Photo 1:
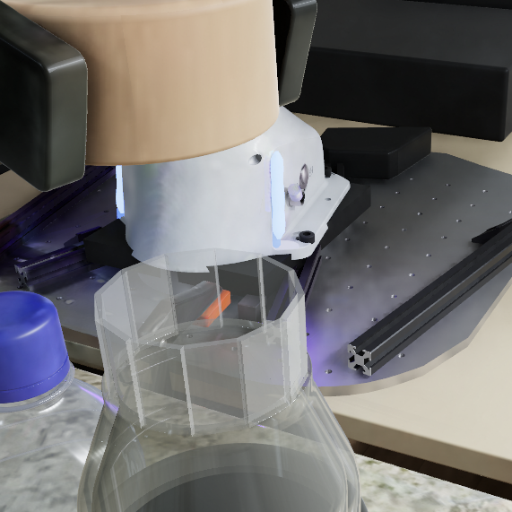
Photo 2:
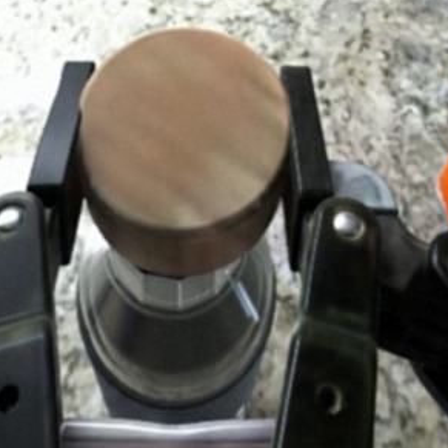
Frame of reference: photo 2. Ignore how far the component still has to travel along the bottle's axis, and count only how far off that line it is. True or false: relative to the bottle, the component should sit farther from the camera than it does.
True
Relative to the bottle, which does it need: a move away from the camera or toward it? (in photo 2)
away
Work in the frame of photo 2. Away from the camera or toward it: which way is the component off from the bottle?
toward
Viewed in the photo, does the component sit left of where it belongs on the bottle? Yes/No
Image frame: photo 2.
No
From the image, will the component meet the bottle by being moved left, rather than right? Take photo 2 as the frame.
Yes
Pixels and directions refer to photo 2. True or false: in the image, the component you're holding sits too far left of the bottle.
False
